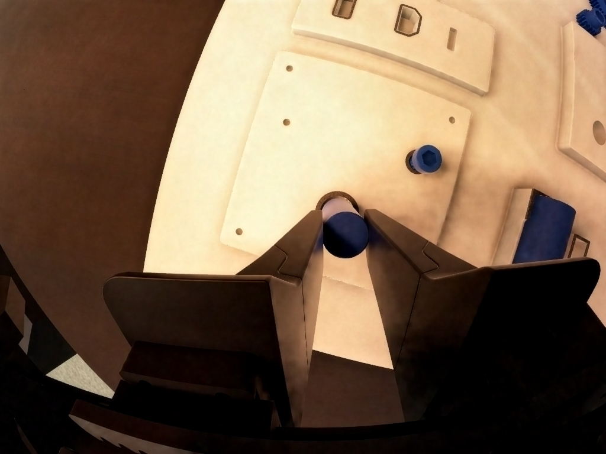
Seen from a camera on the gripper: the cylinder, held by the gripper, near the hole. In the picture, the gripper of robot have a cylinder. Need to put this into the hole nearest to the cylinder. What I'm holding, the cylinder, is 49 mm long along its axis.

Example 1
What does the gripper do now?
Tilt the cylinder's tail end 4.3° toward the top of the picture, pivoting on its leading end. Then guide it straight in.
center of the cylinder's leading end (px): (337, 214)
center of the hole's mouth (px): (337, 213)
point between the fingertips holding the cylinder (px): (340, 223)
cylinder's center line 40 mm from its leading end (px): (344, 230)
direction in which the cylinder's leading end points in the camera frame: [0.05, -0.18, 0.98]
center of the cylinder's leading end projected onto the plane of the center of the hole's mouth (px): (337, 214)
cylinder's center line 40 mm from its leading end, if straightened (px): (342, 221)
